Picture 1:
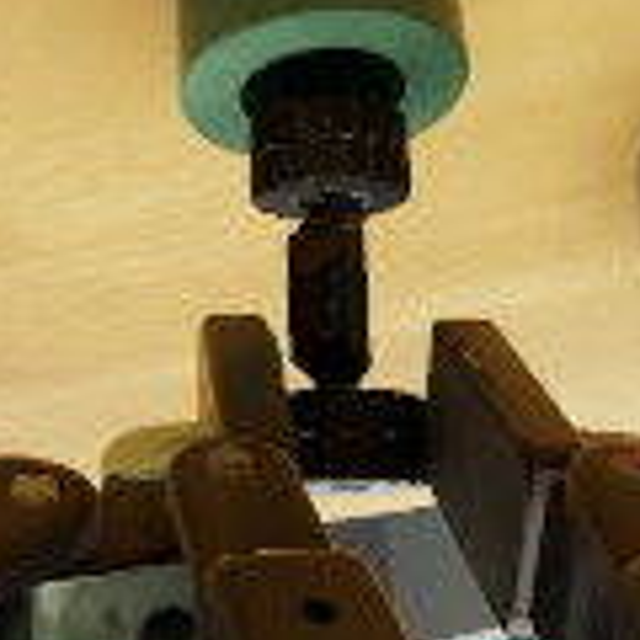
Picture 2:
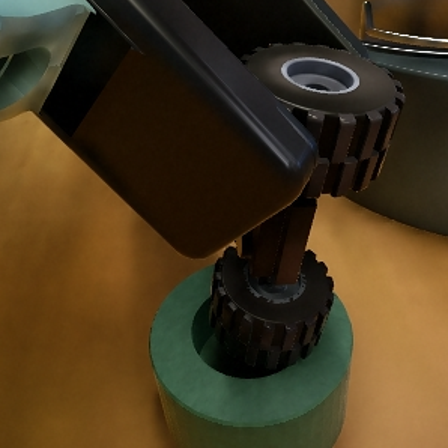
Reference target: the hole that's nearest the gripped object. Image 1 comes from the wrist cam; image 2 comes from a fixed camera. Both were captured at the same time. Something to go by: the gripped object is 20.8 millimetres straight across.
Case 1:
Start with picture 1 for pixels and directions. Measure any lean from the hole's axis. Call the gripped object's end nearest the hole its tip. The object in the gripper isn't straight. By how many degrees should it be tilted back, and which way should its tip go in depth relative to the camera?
10°, tip away from the camera
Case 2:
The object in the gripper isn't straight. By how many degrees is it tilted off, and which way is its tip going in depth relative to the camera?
10°, tip toward the camera
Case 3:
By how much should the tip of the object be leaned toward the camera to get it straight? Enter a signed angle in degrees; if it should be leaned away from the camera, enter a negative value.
-10°
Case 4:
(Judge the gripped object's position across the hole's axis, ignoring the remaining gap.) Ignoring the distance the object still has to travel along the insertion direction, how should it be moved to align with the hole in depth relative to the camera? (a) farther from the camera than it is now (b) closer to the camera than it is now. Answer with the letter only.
b
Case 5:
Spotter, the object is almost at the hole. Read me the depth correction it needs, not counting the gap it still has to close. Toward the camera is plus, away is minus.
+2.9 mm
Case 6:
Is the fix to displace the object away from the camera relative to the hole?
No
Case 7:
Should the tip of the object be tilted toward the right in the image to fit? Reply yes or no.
no
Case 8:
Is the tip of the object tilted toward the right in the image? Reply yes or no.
yes
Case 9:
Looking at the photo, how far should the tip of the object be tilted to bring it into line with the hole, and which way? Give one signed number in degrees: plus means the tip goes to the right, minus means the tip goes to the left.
-2°
